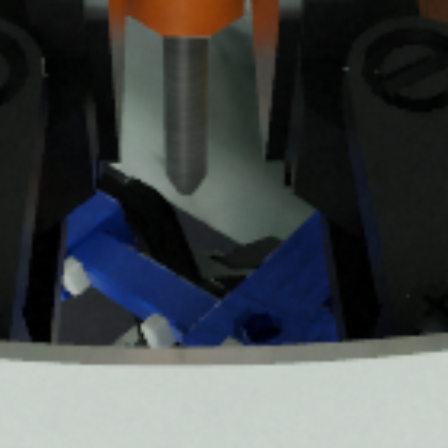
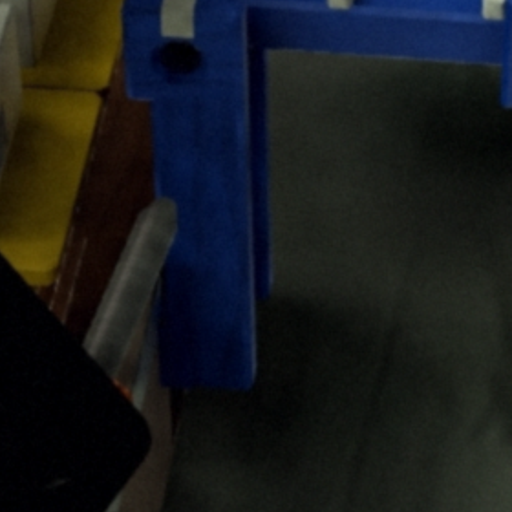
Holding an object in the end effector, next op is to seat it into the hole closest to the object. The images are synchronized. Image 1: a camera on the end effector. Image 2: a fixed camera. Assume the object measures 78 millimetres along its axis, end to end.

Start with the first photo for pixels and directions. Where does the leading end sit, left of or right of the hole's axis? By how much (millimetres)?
left, 3 mm

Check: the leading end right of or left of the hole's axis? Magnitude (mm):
left, 3 mm

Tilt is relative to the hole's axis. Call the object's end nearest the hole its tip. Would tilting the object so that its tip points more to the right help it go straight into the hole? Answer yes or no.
yes

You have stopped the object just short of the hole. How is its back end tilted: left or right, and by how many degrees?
Right, 13°

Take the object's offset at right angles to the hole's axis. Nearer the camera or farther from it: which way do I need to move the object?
Nearer the camera.
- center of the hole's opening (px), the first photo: (260, 324)
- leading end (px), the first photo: (186, 189)
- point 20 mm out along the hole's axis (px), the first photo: (232, 253)
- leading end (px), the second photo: (166, 202)
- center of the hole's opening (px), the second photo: (179, 62)
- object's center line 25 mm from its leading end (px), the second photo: (110, 334)
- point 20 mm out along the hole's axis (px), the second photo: (158, 143)
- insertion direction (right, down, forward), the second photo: [0.12, -0.62, 0.77]
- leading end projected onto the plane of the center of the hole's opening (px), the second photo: (202, 56)
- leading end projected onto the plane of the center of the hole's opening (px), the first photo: (238, 320)

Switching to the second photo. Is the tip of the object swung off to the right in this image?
Yes.

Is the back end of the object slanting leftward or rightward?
It slants leftward.
